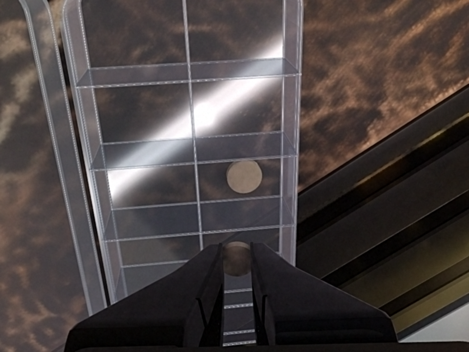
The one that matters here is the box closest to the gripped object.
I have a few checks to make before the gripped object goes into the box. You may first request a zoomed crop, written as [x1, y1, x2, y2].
[100, 132, 320, 352]
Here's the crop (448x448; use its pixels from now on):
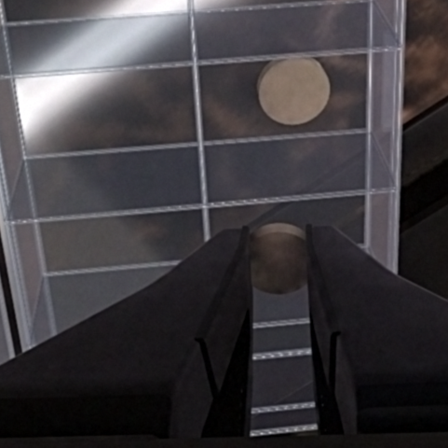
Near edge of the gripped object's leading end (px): (271, 219)
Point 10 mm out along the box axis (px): (312, 300)
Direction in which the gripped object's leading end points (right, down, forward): [-0.01, -0.44, 0.90]
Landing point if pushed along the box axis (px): (277, 245)
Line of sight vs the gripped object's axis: 35°
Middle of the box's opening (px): (303, 261)
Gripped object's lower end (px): (278, 250)
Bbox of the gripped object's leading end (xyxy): [241, 218, 315, 280]
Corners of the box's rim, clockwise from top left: (208, 207), (395, 191), (391, 310), (216, 327)
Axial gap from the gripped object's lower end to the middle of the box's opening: 1 mm
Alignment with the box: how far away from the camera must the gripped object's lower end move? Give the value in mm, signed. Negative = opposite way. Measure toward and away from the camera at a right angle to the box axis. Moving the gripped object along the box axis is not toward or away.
+4
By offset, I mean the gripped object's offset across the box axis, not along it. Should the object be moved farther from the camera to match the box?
Yes
